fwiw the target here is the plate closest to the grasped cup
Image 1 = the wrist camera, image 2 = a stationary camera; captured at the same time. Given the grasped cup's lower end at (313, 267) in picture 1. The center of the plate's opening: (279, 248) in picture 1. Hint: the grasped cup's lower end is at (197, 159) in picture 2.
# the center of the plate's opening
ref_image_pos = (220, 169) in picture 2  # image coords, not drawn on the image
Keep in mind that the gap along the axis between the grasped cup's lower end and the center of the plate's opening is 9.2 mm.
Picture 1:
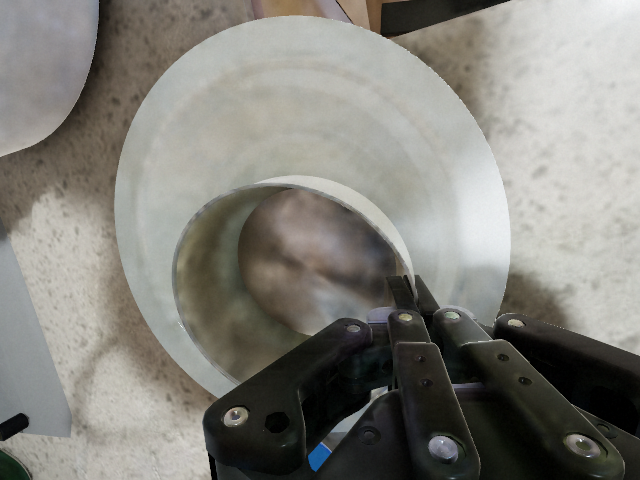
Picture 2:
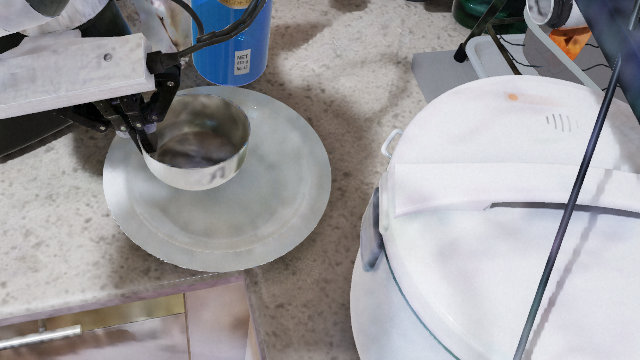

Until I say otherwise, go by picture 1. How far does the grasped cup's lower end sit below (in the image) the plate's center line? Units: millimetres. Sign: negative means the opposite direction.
6.4
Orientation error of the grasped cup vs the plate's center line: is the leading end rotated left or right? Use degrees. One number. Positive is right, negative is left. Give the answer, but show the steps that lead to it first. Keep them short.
Leading end at (313, 267)
30 mm back along its center line: (295, 296)
If it were straight, that would be at (291, 286)
The difference has a component of 3.3 px right
At about 2.06 px/mm, that's 3.3 / 2.06 = 1.6 mm
Its tail end leans asin(1.6 / 30) = 3° that way, so its leading end points left
Answer: -3
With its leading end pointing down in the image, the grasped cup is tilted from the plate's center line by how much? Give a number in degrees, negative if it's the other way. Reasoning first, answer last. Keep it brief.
Leading end at (313, 267)
30 mm back along its center line: (295, 296)
If it were straight, that would be at (291, 286)
The difference has a component of 9.7 px down in the image
At about 2.08 px/mm, that's 9.7 / 2.08 = 4.7 mm
Its tail end leans asin(4.7 / 30) = 9° that way, so its leading end points up in the image
Answer: -9
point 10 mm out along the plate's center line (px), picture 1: (271, 252)
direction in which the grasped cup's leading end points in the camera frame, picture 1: [0.26, -0.37, 0.89]
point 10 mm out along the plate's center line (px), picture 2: (220, 164)
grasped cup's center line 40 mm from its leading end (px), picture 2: (194, 130)
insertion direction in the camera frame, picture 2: [-0.13, 0.56, 0.82]
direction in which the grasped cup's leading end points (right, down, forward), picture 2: [-0.07, 0.68, 0.73]
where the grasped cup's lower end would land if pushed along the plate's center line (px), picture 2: (197, 164)
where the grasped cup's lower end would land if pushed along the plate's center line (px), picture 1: (318, 262)
